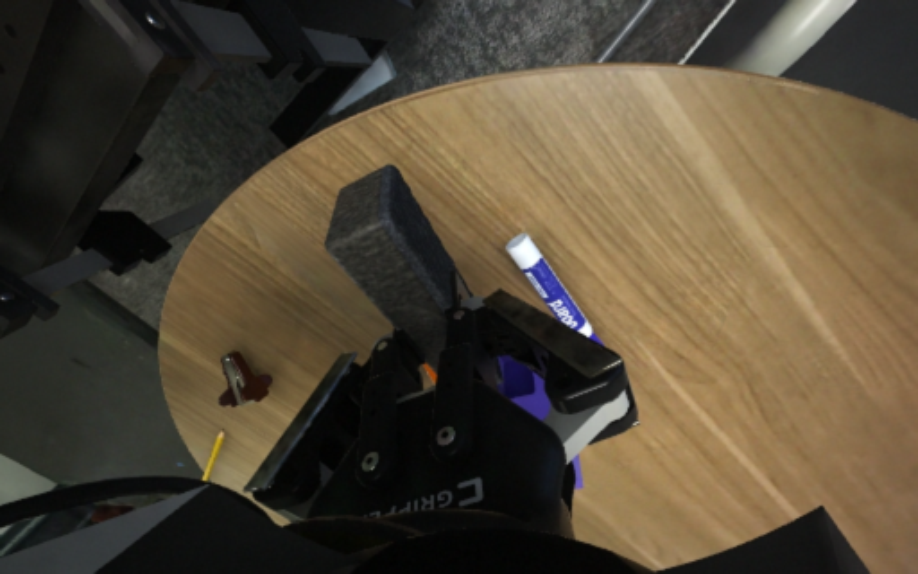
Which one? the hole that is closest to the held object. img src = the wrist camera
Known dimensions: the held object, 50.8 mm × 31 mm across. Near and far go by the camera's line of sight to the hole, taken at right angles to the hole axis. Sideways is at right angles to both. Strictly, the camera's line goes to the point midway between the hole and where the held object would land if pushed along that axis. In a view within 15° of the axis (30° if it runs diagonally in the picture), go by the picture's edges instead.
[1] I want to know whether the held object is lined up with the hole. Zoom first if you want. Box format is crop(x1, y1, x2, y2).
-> crop(310, 160, 690, 540)
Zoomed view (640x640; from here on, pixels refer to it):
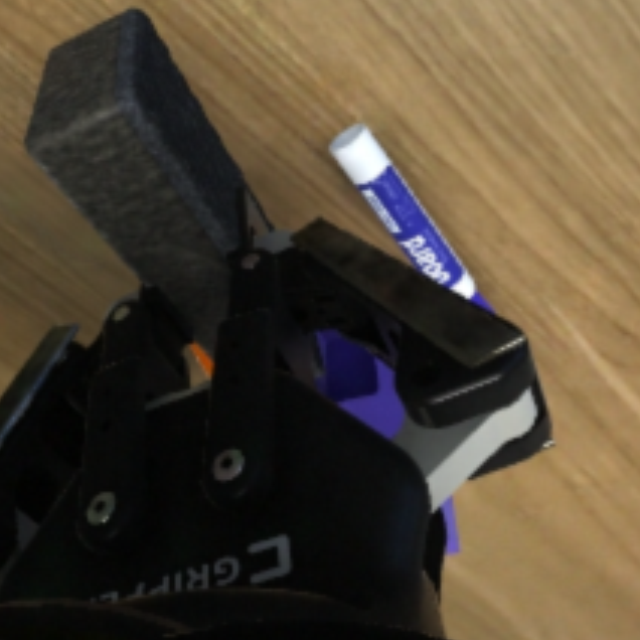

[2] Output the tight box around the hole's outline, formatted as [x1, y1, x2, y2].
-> [295, 281, 380, 409]

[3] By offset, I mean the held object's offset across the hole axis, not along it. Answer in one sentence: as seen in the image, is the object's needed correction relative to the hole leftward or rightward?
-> Its needed correction is rightward.

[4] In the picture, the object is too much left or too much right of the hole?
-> Too much left

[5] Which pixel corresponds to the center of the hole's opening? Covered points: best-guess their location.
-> (334, 342)

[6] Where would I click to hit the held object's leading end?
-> (277, 334)

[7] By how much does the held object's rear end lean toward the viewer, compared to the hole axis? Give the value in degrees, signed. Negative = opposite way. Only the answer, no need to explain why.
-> 0

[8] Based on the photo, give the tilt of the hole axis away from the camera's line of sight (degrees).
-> 37

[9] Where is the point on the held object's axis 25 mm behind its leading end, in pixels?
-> (250, 297)

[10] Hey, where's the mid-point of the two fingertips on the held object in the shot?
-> (208, 227)

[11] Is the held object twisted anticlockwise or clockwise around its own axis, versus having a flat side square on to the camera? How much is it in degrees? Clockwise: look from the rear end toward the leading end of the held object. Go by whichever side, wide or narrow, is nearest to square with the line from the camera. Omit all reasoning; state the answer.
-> 20° clockwise

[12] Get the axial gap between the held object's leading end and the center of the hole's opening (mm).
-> 27.6

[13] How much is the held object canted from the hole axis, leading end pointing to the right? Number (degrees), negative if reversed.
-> -1

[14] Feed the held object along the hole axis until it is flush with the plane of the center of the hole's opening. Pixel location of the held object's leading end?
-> (304, 370)

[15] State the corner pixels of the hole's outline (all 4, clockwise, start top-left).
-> (295, 299), (366, 281), (380, 393), (298, 409)

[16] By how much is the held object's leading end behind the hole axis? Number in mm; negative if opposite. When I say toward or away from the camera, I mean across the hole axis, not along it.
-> -2.7

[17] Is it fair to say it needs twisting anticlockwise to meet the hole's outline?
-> No

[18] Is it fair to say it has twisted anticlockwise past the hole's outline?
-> Yes
